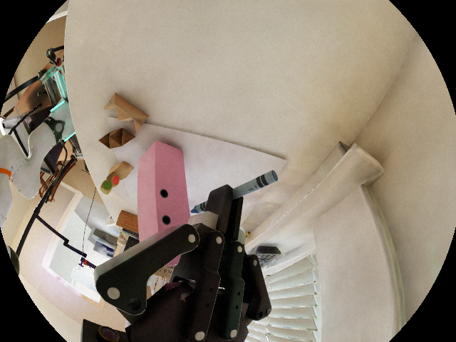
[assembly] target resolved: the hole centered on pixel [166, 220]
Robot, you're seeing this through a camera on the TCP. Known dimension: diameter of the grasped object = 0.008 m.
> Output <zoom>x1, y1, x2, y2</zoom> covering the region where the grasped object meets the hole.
<zoom>120, 150, 220, 250</zoom>
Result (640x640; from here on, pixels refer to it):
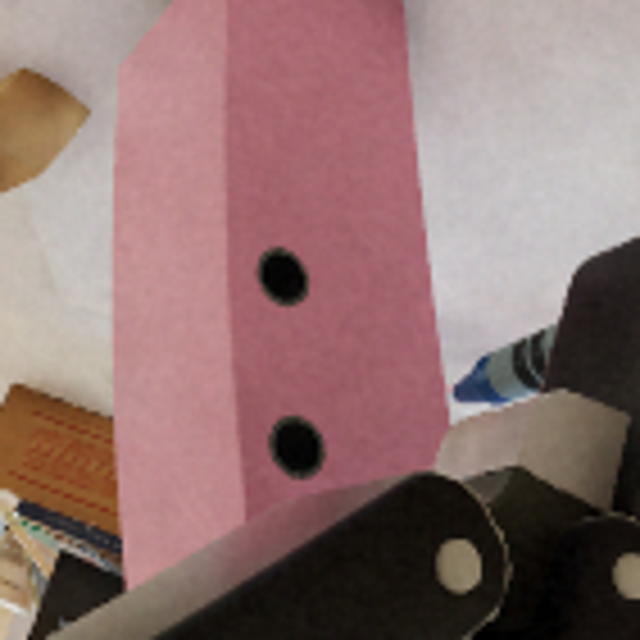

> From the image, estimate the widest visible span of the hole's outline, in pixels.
53 px

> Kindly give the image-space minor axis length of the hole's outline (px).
43 px

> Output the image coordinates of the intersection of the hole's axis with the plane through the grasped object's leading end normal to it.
(395, 406)

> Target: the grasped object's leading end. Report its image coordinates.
(457, 395)

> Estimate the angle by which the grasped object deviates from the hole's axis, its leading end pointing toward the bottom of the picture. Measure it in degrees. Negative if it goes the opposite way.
0

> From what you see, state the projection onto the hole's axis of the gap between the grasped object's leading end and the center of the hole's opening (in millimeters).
29.3 mm

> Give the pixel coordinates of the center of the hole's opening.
(297, 447)

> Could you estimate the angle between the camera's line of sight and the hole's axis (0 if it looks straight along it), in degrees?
33°

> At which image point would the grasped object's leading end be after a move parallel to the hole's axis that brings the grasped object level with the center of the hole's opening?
(355, 436)

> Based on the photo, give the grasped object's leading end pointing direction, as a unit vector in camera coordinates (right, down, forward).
[-0.74, 0.41, 0.54]

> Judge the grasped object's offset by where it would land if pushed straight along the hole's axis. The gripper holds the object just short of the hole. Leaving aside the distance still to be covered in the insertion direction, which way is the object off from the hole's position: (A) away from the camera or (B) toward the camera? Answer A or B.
A

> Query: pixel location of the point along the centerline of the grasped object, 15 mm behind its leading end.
(517, 370)

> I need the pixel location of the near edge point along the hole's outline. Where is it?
(277, 455)
